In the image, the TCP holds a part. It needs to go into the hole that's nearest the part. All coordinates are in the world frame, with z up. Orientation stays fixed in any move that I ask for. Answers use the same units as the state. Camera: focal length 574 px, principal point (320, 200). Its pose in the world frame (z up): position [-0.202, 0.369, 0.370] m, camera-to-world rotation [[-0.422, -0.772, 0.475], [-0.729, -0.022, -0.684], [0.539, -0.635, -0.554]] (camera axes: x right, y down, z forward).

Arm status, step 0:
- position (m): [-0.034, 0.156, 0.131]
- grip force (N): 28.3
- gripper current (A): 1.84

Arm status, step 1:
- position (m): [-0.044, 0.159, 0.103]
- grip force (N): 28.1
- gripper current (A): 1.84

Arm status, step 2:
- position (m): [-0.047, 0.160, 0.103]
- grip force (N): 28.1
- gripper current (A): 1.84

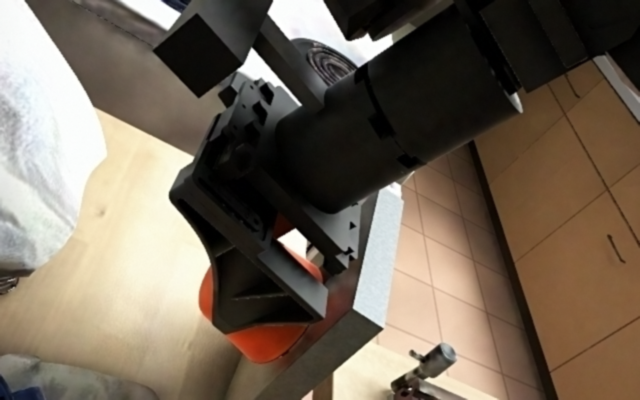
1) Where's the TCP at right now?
[-0.047, 0.160, 0.103]
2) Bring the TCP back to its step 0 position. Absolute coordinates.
[-0.034, 0.156, 0.131]
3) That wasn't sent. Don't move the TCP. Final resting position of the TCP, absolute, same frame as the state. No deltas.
[-0.047, 0.160, 0.103]
